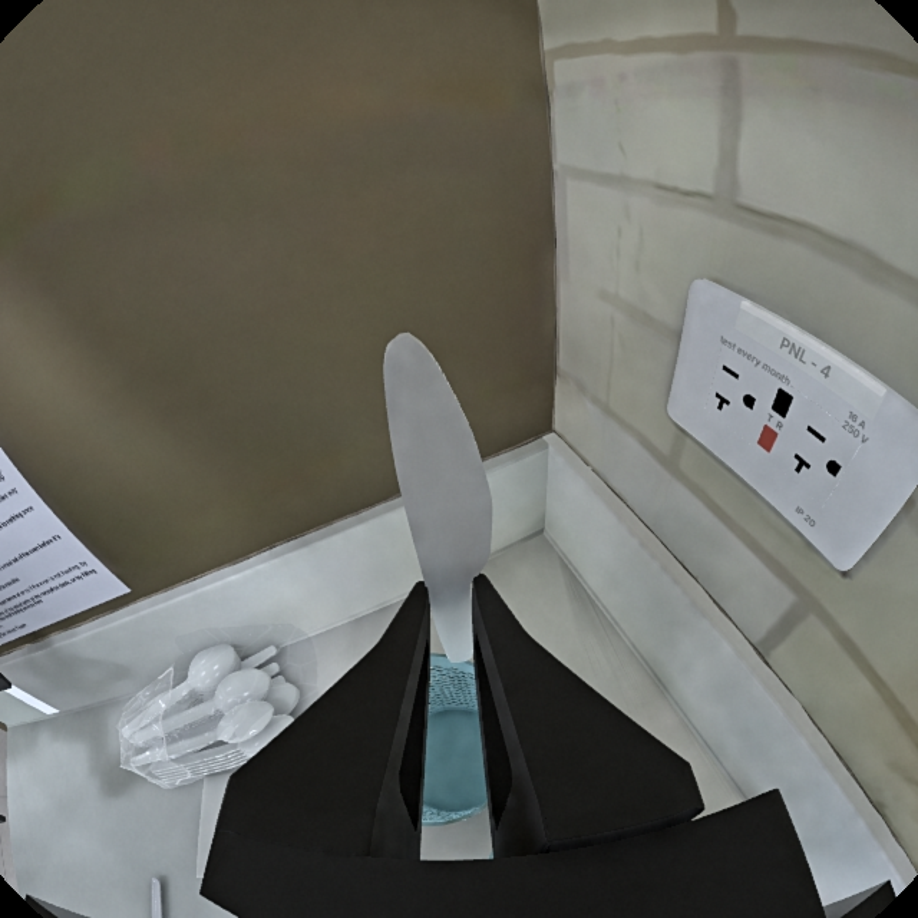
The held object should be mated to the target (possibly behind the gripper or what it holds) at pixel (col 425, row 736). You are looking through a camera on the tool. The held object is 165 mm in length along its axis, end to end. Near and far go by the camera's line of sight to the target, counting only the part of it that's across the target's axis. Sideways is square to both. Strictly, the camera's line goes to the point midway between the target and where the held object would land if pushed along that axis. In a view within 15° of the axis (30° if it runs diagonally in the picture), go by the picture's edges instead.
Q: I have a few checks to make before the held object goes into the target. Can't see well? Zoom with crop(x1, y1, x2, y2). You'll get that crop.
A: crop(320, 458, 780, 918)
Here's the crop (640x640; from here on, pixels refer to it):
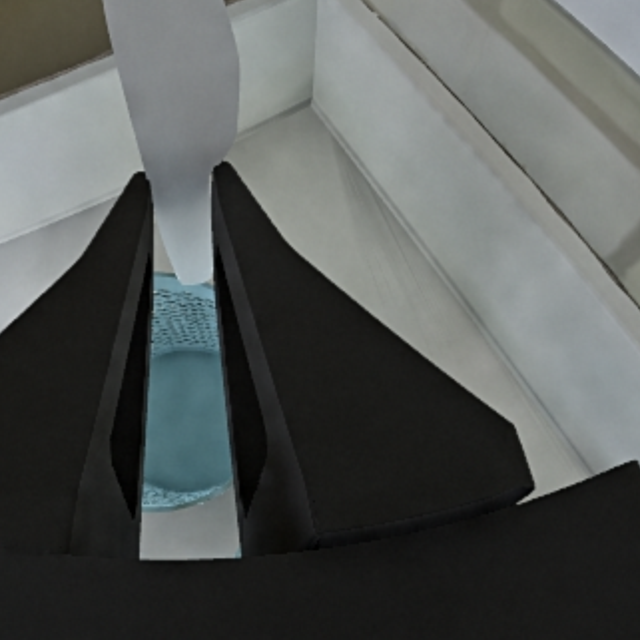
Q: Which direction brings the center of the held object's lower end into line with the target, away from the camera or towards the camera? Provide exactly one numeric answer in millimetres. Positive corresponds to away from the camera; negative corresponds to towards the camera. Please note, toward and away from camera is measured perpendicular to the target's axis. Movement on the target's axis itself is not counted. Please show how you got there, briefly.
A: Leading end at (195, 281), target at (147, 388)
Gap along the axis ≈ 27.8 mm
Pushed straight in, it lands at (204, 305)
Its miss has a component of 43.0 px away from the camera
Scale that way ≈ 2.64 px/mm
Offset = 43.0 / 2.64 = 16.3 mm
Answer: -16.3
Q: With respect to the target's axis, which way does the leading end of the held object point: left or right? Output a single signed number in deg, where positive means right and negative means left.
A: -1
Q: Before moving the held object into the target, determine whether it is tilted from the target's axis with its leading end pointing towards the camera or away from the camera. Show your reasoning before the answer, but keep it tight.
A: Leading end at (195, 281)
50 mm back along its center line: (191, 238)
If it were straight, that would be at (173, 217)
The difference has a component of 26.3 px towards the camera
At about 3.62 px/mm, that's 26.3 / 3.62 = 7.3 mm
Its back end leans asin(7.3 / 50) = 8° that way, so its leading end points away from the camera
Answer: away
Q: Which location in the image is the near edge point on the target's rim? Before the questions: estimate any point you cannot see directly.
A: (215, 490)
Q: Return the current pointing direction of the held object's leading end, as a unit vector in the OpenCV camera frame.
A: [0.03, 0.63, 0.77]
